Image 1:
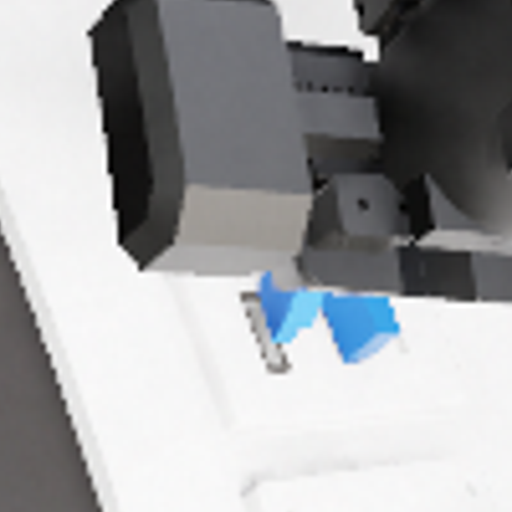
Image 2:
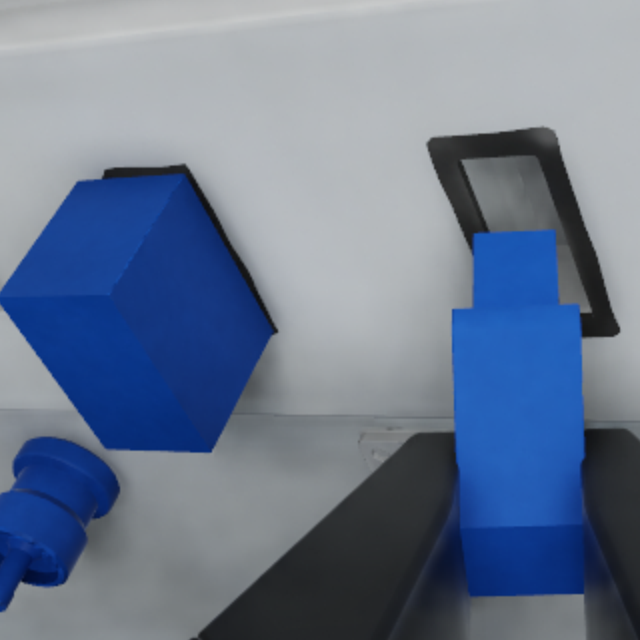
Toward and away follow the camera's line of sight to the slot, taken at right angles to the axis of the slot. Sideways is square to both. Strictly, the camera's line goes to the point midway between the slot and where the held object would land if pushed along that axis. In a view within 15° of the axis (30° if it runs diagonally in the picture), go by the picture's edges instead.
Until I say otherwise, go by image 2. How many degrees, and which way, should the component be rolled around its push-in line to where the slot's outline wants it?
15° counterclockwise.
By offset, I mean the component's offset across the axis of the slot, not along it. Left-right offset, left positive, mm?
-1.2 mm
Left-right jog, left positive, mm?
1.2 mm
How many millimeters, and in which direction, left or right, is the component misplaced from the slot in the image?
1.2 mm, right
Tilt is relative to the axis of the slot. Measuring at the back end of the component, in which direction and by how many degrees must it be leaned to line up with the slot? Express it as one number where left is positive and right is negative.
+16°
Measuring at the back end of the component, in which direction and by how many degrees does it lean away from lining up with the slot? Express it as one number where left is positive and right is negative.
-16°
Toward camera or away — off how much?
2.5 mm away from the camera.
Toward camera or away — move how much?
2.5 mm toward the camera.
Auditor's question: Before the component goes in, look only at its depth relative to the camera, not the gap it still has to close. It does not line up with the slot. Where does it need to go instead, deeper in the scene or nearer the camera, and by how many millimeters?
Nearer the camera, 2.5 mm
